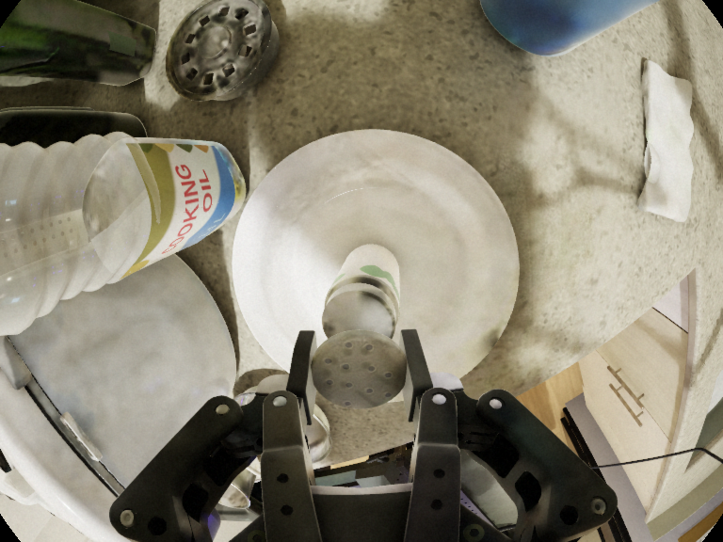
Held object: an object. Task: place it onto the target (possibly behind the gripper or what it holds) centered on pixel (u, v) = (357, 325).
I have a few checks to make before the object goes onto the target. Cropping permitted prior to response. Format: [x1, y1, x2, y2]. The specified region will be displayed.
[260, 200, 500, 440]
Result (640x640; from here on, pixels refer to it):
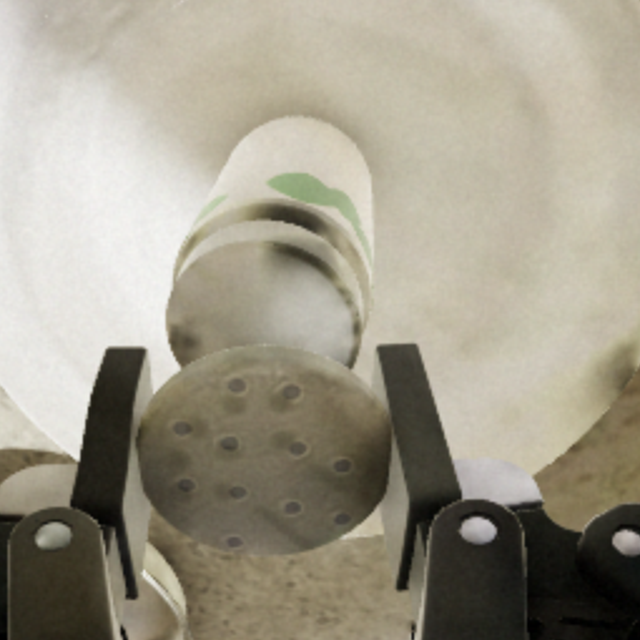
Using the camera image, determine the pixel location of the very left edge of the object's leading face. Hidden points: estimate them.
(138, 430)
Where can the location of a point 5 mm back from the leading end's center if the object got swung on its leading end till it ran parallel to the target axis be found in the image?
(261, 469)
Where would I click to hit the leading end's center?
(265, 449)
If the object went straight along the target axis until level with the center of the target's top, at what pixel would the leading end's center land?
(290, 315)
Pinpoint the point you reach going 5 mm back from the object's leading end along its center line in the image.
(265, 470)
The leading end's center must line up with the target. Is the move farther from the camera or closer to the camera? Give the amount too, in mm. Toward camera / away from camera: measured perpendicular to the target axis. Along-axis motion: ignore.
6 mm farther
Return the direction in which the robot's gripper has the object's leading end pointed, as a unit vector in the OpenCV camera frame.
[-0.01, -0.34, 0.94]
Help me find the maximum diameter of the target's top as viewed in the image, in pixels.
199
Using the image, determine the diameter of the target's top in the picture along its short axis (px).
171
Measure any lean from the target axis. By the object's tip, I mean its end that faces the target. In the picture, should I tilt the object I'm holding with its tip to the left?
No
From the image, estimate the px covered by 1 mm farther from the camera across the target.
4.2
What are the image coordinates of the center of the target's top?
(261, 334)
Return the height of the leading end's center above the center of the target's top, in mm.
44
